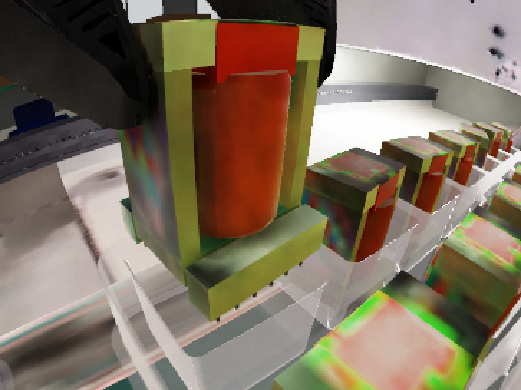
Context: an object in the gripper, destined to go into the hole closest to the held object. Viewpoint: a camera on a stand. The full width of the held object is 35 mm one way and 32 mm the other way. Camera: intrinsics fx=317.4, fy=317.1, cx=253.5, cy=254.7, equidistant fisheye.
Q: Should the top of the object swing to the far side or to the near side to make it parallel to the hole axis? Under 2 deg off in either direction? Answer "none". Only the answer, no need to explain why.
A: Far side
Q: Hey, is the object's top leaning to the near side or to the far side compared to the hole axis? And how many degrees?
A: Near side, 3 deg
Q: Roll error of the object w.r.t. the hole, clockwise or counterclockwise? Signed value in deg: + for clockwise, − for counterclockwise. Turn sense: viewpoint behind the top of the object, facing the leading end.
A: -6
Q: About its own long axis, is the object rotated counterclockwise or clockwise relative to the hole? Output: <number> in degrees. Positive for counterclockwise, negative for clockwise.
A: +6
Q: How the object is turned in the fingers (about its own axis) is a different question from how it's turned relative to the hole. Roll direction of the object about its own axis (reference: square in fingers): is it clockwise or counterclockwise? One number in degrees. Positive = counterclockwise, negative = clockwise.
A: +5
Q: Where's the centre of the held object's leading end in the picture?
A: (219,255)
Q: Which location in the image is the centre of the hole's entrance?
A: (220,265)
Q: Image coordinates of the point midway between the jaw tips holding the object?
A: (243,99)
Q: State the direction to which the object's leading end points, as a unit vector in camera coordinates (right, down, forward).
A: [-0.05, 0.74, 0.67]
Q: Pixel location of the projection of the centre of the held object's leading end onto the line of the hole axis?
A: (219,255)
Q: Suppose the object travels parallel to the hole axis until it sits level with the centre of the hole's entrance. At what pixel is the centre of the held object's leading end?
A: (220,265)
